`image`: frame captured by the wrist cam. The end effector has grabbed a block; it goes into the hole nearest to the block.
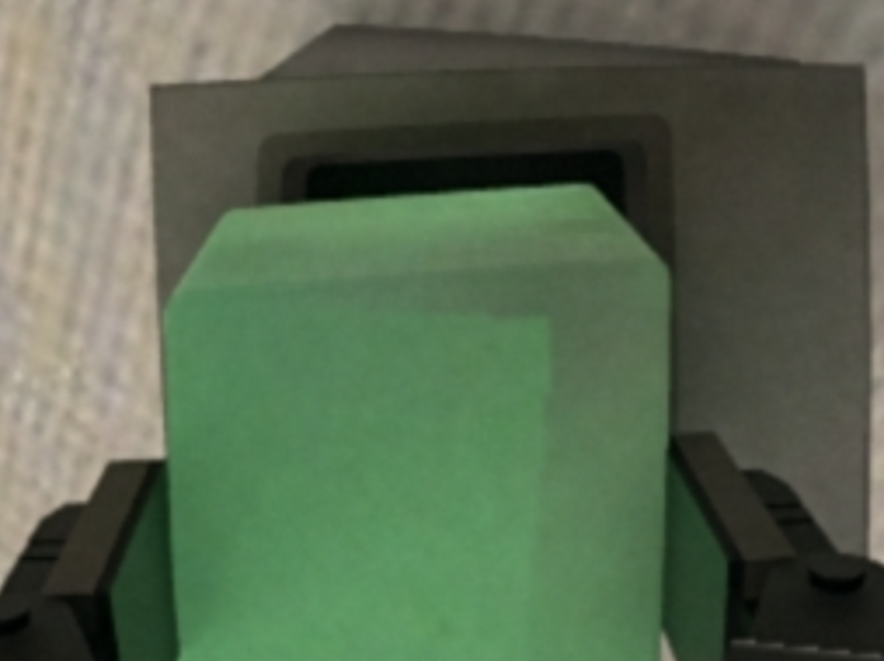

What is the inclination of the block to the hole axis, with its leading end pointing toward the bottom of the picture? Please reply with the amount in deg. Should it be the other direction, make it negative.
-11
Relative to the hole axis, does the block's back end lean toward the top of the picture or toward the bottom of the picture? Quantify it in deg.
Down, 11°
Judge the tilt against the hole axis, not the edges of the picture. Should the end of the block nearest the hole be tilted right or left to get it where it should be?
right
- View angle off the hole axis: 4°
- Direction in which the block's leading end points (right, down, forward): [-0.04, -0.29, 0.96]
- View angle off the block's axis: 18°
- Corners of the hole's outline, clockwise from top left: (259, 152), (646, 139), (653, 495), (275, 506)
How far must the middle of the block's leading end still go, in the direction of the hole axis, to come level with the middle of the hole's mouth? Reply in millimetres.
Unclear from nearly end-on: roughly 0 to 10 mm. A look from the side would settle it.
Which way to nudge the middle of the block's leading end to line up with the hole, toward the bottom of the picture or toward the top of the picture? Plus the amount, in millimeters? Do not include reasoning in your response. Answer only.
Up, 6.4 mm
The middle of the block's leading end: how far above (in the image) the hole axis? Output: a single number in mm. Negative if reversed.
-6.4
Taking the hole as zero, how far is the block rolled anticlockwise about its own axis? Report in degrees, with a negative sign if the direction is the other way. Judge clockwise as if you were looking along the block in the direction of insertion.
1
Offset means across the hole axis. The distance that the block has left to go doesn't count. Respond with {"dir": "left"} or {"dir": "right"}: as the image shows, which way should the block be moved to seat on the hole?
{"dir": "right"}
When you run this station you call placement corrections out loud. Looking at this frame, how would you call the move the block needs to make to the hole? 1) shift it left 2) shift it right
2
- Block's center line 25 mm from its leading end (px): (409, 432)
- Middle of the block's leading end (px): (405, 372)
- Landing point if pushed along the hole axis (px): (407, 367)
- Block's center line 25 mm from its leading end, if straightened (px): (395, 394)
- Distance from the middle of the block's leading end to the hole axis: 9.7 mm
